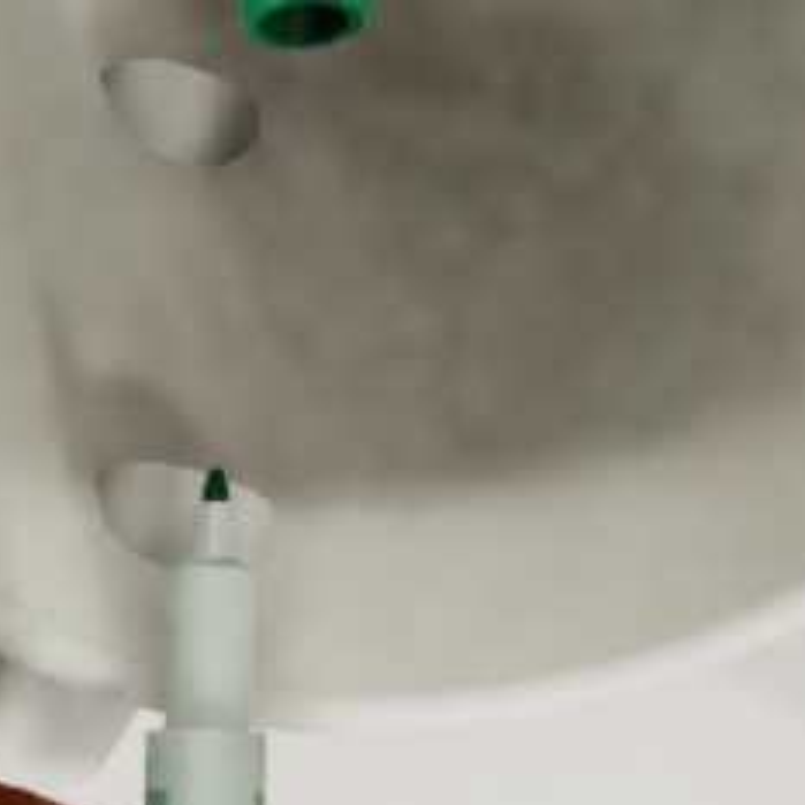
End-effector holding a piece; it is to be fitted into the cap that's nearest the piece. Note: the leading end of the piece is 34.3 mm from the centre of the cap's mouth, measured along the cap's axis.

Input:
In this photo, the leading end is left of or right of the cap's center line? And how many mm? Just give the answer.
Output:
Left, 6 mm

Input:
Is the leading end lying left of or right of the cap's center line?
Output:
Left

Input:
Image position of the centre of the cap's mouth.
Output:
(303, 24)

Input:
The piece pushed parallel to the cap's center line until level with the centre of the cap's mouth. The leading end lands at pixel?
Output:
(229, 34)

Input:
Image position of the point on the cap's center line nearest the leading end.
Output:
(289, 463)

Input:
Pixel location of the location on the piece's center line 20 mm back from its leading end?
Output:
(207, 714)

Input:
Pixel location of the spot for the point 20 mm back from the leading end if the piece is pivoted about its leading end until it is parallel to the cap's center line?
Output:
(209, 714)

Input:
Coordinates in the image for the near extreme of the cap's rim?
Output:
(305, 4)

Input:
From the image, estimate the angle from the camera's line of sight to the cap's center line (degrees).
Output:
67.7°

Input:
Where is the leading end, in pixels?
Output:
(216, 467)
